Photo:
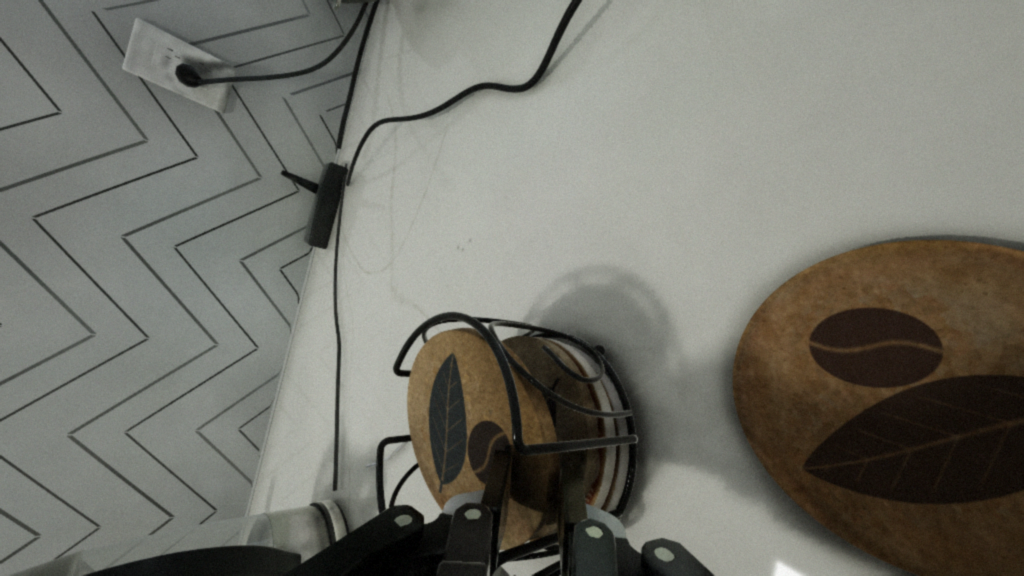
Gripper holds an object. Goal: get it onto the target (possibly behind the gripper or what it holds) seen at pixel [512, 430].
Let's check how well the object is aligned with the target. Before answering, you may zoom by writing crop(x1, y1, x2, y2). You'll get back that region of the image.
crop(340, 206, 710, 576)
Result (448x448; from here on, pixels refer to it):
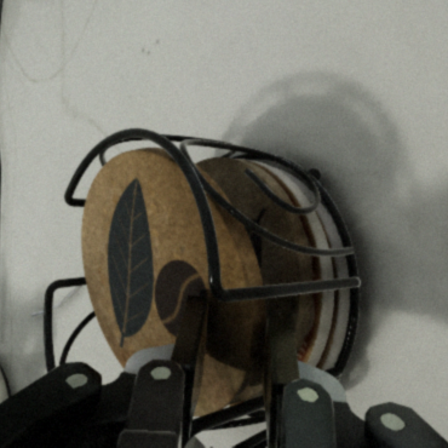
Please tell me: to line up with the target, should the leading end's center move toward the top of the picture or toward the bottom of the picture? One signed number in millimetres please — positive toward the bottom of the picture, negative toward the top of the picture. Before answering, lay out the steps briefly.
Leading end at (166, 272), target at (208, 271)
Gap along the axis ≈ 26.1 mm
Pushed straight on, it lands at (215, 269)
Its miss has a component of 1.4 px toward the top of the picture
Scale that way ≈ 2.48 px/mm
Offset = 1.4 / 2.48 = 0.6 mm
Final answer: 0.6
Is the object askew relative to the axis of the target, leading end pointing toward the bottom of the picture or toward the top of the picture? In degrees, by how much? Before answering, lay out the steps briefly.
Leading end at (166, 272)
10 mm back along its center line: (146, 281)
If it were straight, that would be at (144, 273)
The difference has a component of 8.0 px toward the bottom of the picture
At about 2.83 px/mm, that's 8.0 / 2.83 = 2.8 mm
Its back end leans asin(2.8 / 10) = 16° that way, so its leading end points toward the top of the picture
Final answer: 16° up
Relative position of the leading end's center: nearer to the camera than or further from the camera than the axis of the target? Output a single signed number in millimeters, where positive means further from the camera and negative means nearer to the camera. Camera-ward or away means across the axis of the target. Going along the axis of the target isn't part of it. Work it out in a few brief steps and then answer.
Leading end at (166, 272), target at (208, 271)
Gap along the axis ≈ 26.1 mm
Pushed straight on, it lands at (215, 269)
Its miss has a component of 6.7 px nearer to the camera
Scale that way ≈ 1.55 px/mm
Offset = 6.7 / 1.55 = 4.3 mm
Final answer: -4.3
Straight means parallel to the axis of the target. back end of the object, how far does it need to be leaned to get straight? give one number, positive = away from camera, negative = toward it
+2°
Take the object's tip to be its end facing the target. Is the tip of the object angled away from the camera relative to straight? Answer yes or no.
yes
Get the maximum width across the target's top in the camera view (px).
247
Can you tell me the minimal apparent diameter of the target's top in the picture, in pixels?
155
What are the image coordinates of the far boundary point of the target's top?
(143, 274)
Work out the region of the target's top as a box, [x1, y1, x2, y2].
[144, 157, 299, 403]
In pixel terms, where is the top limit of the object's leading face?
(137, 149)
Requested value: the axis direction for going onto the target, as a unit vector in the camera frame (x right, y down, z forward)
[0.75, 0.20, 0.63]
